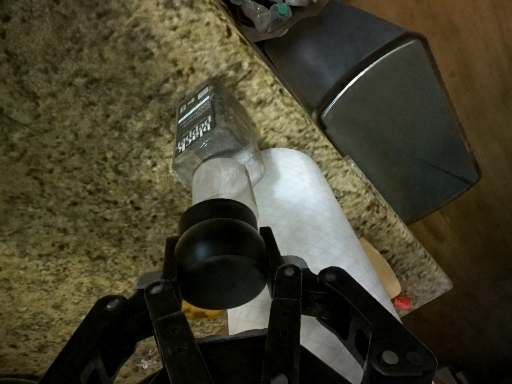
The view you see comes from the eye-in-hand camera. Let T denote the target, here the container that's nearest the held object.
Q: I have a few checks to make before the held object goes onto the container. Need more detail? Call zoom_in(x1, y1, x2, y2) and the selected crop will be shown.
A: zoom_in(140, 180, 290, 330)
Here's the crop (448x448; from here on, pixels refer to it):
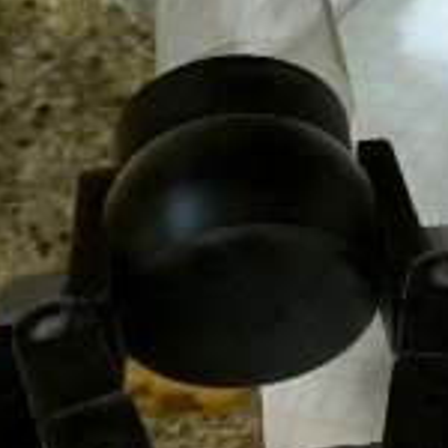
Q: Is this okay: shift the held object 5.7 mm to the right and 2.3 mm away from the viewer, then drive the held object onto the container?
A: No. Tilt the held object's back end 4.7 deg toward the viewer, pivoting on its leading end. Then make that move, and slide it straight on.
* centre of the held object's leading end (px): [232, 141]
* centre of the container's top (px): [257, 117]
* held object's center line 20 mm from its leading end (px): [239, 219]
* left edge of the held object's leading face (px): [112, 156]
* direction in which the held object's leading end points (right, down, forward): [-0.16, -0.65, 0.75]
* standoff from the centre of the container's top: 9.3 mm
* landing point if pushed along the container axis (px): [229, 112]
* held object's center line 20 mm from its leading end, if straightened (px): [239, 213]
